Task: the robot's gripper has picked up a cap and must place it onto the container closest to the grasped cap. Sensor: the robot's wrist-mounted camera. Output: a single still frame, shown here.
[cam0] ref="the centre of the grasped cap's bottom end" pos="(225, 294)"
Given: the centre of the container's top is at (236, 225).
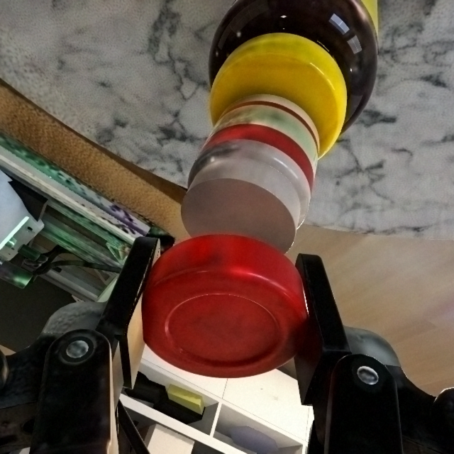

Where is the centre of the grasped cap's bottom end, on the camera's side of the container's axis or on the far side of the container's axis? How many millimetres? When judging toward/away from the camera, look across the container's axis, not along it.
Camera's side, 1.1 mm
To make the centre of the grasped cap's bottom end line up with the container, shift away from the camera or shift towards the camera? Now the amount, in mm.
Away, 1.1 mm
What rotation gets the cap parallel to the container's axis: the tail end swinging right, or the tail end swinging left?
Left
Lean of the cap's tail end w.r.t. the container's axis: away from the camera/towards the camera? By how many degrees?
Towards, 11°
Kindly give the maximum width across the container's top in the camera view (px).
119 px
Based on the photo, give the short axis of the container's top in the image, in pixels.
81 px
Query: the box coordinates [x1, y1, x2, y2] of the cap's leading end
[148, 233, 303, 341]
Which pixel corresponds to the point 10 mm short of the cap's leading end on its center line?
(222, 322)
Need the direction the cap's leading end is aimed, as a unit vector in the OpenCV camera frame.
[0.05, -0.61, 0.79]
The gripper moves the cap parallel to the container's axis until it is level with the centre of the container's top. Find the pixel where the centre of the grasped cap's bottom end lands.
(247, 227)
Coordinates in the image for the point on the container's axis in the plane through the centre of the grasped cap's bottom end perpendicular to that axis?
(212, 291)
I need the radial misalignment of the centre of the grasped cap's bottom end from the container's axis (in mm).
3.8 mm
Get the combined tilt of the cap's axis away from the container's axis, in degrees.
15°
